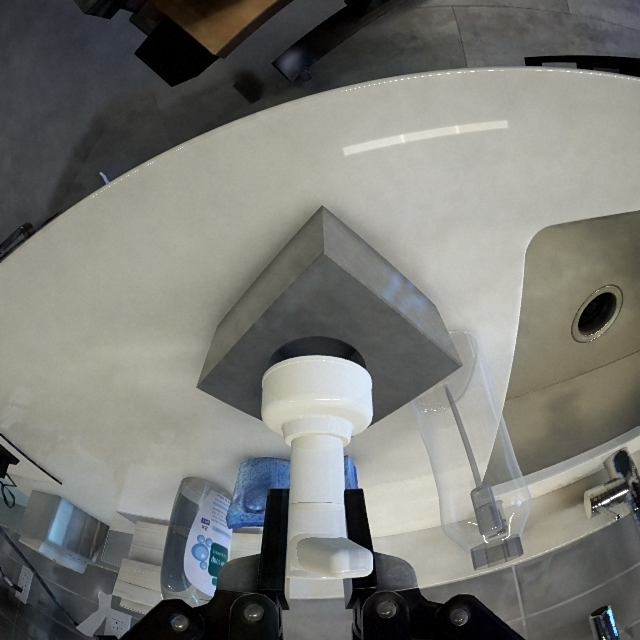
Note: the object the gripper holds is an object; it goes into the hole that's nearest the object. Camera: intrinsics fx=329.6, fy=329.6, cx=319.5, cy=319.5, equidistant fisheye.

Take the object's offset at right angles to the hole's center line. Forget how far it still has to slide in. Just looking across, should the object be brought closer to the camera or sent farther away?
farther away
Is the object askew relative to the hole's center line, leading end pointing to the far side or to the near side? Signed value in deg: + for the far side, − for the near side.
-12.4
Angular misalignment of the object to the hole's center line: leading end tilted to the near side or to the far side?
near side
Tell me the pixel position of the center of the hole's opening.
(316, 373)
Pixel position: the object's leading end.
(316, 385)
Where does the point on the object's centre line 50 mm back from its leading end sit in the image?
(316, 517)
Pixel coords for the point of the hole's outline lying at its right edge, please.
(366, 373)
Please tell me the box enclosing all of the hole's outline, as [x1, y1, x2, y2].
[267, 336, 366, 404]
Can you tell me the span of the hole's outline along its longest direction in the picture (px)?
99 px
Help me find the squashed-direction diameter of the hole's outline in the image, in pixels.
68 px
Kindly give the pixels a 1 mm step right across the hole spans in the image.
2.3
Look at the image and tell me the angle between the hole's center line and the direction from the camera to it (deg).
47.2°
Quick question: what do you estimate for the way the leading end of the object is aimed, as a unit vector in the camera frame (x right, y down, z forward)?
[0.00, -0.77, 0.64]
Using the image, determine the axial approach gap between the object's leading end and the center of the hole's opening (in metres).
0.013 m
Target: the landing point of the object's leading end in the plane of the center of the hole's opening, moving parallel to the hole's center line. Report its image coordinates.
(316, 361)
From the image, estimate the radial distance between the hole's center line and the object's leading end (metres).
0.008 m
